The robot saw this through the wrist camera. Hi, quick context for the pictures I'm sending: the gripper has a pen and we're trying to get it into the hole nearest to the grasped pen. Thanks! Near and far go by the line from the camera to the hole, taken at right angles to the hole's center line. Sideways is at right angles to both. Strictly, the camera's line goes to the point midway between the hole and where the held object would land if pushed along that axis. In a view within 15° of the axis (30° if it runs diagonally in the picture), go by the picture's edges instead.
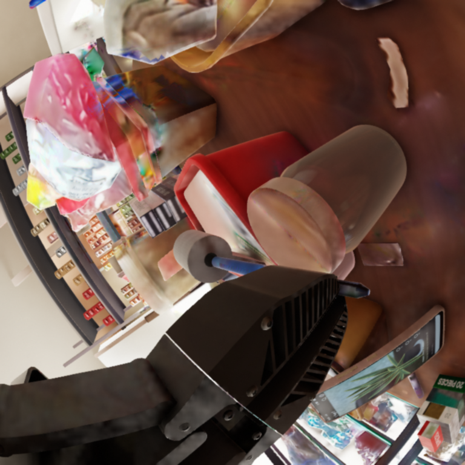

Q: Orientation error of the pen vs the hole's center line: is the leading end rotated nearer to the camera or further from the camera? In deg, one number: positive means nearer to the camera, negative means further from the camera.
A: +4
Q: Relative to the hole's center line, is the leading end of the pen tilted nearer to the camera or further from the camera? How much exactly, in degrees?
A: 4° nearer
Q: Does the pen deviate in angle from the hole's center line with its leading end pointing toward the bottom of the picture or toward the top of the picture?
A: down
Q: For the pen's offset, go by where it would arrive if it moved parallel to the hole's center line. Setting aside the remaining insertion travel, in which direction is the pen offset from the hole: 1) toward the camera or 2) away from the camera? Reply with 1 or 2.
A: 2
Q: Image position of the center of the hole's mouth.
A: (211, 259)
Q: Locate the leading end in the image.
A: (214, 261)
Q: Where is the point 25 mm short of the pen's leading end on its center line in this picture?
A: (233, 265)
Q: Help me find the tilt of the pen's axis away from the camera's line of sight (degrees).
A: 31
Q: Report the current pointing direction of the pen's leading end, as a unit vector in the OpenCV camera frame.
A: [-0.57, -0.01, 0.82]
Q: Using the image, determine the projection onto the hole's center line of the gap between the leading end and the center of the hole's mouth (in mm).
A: 1
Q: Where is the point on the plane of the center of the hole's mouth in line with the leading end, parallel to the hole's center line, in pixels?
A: (214, 261)
